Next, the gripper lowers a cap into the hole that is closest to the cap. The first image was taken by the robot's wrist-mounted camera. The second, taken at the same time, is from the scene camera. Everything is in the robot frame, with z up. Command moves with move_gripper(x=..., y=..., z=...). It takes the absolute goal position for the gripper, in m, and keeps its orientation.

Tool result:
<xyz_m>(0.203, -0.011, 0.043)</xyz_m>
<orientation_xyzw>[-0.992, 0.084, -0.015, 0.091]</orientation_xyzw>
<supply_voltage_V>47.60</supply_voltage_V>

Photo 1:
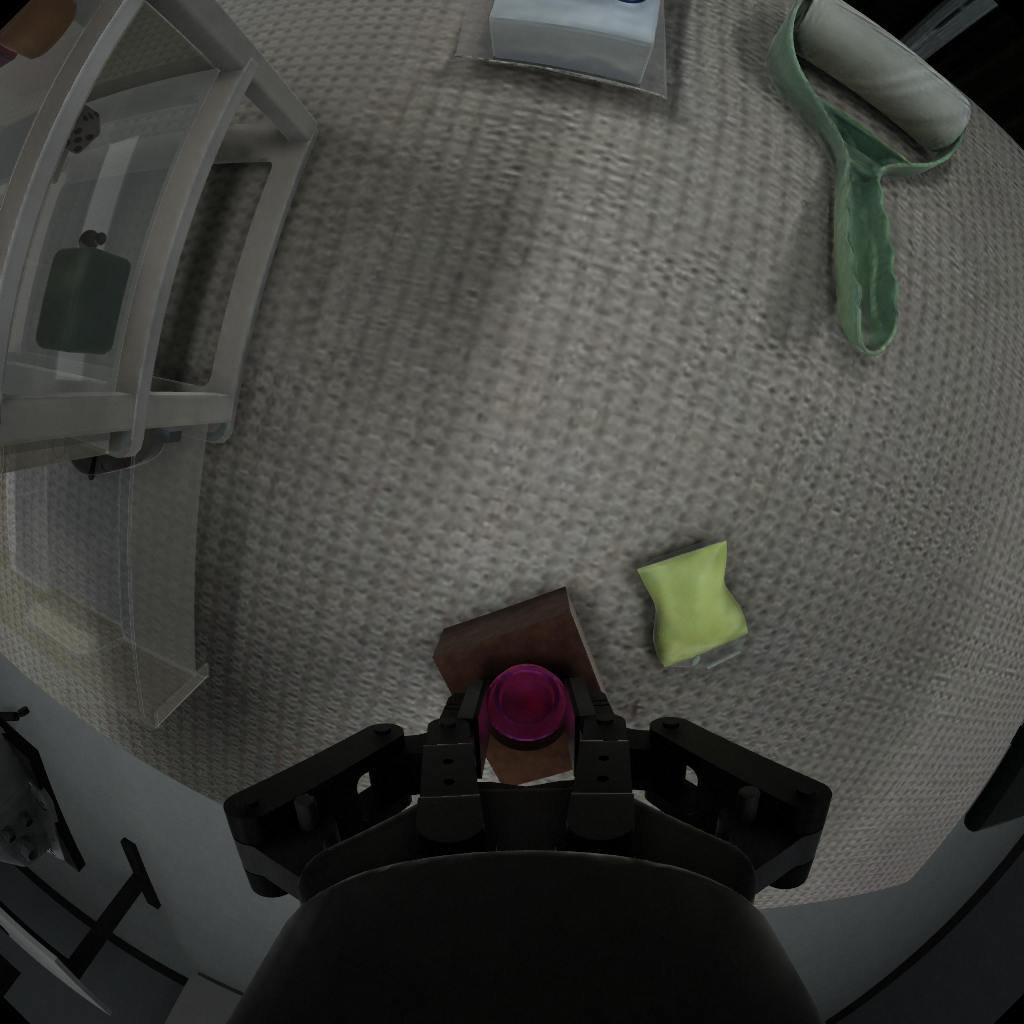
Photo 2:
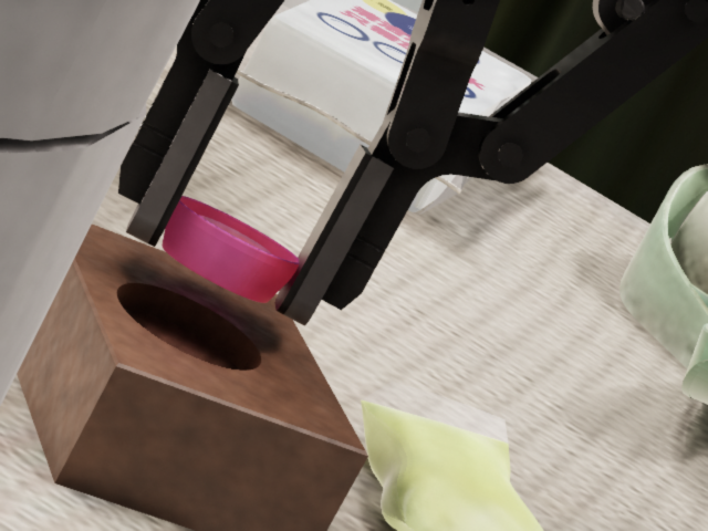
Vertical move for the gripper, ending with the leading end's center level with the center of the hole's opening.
move_gripper(x=0.203, y=-0.011, z=0.036)

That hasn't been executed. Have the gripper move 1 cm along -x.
move_gripper(x=0.193, y=-0.011, z=0.043)
